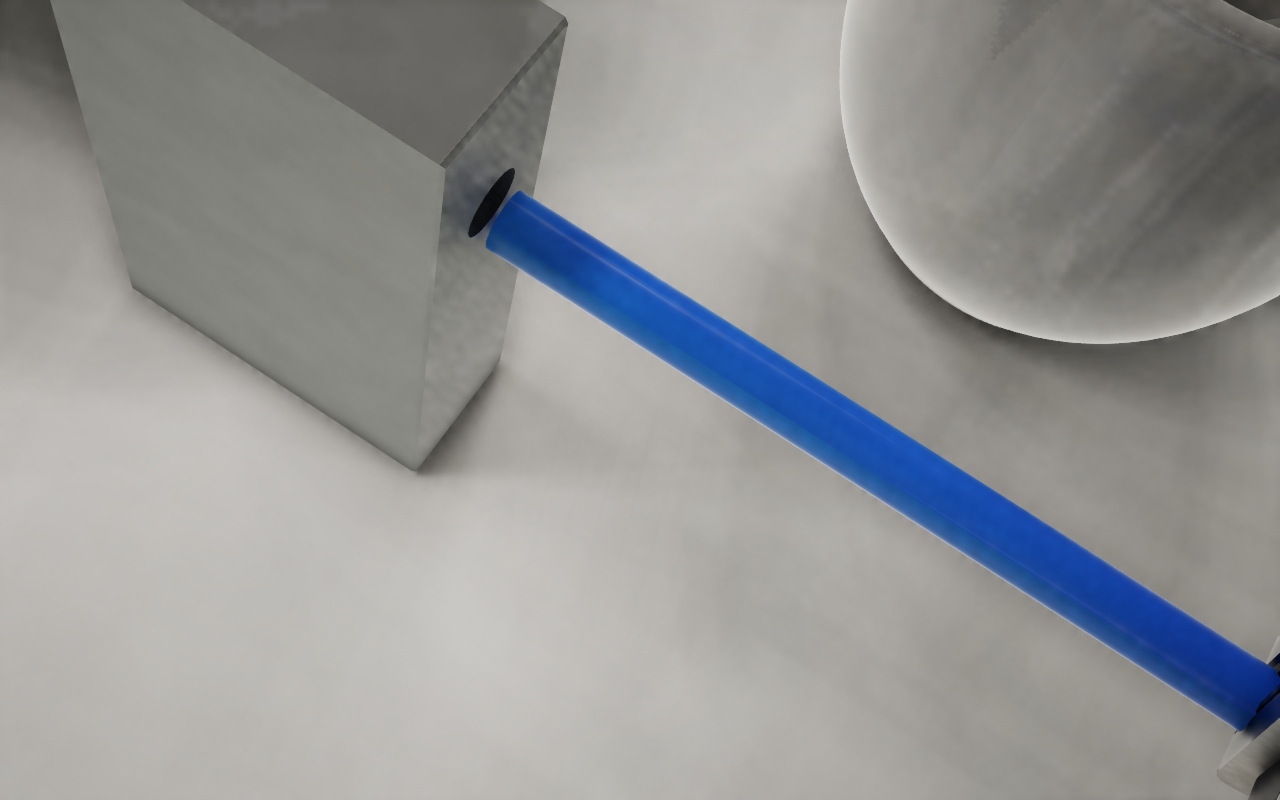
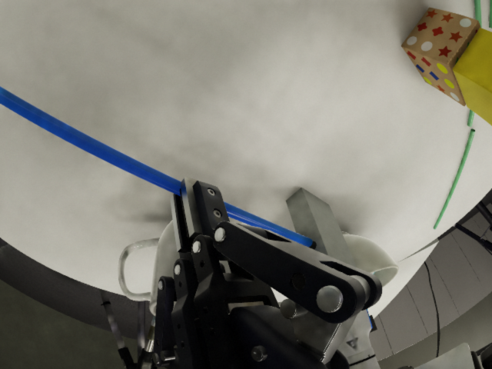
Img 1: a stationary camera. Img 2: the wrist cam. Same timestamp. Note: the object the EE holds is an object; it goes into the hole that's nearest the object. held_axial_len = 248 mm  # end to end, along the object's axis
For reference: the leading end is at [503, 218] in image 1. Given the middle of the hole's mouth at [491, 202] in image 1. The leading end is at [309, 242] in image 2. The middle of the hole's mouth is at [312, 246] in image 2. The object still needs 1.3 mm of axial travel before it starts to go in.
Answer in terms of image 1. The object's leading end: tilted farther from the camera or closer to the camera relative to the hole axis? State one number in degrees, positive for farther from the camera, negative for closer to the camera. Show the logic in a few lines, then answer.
If it were straight, the object would be seen about 77° from end-on
It's seen about 77° from end-on
Its rear end leans 77 - 77 = 0°
=> 0
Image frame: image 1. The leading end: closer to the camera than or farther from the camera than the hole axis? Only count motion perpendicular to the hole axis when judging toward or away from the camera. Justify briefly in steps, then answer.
Image 1: leading end at [503, 218], hole at [491, 202]
Image 2: leading end at [309, 242], hole at [312, 246]
Let g be the gap along the axis, d the offset away from image 1's camera, and s the offset downward in image 1
s ≈ 0.9 mm
In image 1 it looks 2.1 mm out along the axis: 0.97 g + 0.23 d = 2.1
In image 2 it looks 3.5 mm out along the axis: 0.62 g + 0.76 d - 0.19 s = 3.5
Solving: g = 1.3 mm, d = 3.8 mm
=> Farther
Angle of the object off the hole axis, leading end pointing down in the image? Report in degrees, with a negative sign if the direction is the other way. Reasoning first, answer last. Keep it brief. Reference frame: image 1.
Leading end at [503, 218]
50 mm back along its center line: [858, 449]
If it were straight, that would be at [860, 446]
The difference has a component of 3.8 px down in the image
At about 8.63 px/mm, that's 3.8 / 8.63 = 0.4 mm
Its rear end leans asin(0.4 / 50) = 0° that way
=> 0
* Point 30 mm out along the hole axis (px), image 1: [708, 340]
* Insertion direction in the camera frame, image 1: [-0.84, -0.54, 0.08]
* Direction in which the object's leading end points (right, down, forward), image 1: [-0.83, -0.55, 0.10]
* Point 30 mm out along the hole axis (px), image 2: [289, 237]
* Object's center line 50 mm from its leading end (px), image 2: [269, 226]
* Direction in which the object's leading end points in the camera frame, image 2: [0.75, 0.40, 0.52]
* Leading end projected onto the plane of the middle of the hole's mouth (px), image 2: [309, 243]
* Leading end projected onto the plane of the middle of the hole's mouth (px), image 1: [494, 213]
